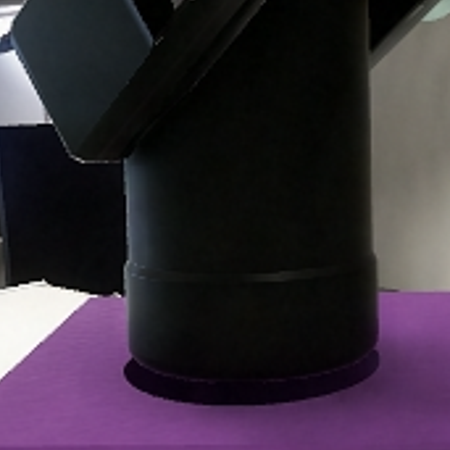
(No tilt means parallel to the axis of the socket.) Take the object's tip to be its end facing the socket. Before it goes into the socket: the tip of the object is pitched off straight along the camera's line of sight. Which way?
Toward the lens

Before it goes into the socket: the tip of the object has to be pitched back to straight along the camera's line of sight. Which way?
Away from the lens

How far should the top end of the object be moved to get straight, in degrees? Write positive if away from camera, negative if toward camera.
-3°
